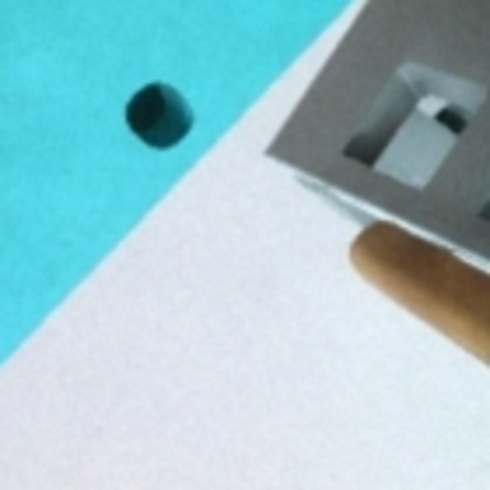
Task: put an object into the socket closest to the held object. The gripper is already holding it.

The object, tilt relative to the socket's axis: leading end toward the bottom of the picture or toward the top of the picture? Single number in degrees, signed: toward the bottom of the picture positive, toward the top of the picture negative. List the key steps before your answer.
Leading end at (380, 253)
20 mm back along its center line: (445, 292)
If it were straight, that would be at (447, 288)
The difference has a component of 3.9 px toward the bottom of the picture
At about 10.15 px/mm, that's 3.9 / 10.15 = 0.4 mm
Its rear end leans asin(0.4 / 20) = 1° that way, so its leading end points toward the top of the picture
Final answer: -1
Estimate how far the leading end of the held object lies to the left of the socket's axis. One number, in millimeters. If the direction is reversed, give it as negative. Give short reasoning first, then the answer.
Leading end at (380, 253), socket at (159, 115)
Gap along the axis ≈ 124.6 mm
Pushed straight in, it lands at (124, 118)
Its miss has a component of 35.4 px to the left
Scale that way ≈ 6.54 px/mm
Offset = 35.4 / 6.54 = 5.4 mm
Final answer: 5.4
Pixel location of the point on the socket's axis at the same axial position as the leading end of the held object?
(429, 247)
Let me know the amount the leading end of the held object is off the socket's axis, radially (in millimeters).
5.4
